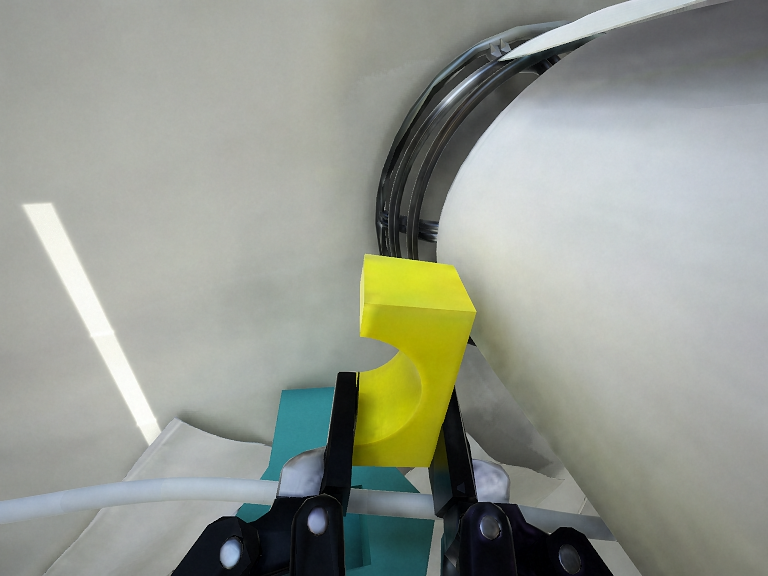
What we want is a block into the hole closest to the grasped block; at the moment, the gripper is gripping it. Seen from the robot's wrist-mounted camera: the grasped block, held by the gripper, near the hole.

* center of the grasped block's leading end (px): (387, 426)
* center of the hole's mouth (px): (334, 526)
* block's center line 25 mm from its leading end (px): (398, 375)
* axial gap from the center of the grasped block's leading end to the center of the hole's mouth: 65 mm
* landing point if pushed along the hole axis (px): (367, 525)
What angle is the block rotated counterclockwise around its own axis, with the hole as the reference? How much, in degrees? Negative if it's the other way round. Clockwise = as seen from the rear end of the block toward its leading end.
-11
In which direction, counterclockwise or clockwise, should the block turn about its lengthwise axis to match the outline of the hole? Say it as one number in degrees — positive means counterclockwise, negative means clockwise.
11
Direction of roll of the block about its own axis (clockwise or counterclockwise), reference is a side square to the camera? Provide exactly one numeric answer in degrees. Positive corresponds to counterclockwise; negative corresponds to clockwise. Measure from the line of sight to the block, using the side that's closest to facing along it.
13
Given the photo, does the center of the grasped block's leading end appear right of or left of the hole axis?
right
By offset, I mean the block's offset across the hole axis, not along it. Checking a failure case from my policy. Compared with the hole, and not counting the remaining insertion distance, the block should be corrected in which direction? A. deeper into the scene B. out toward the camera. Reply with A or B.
B
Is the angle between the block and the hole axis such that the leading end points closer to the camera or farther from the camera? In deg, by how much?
0°
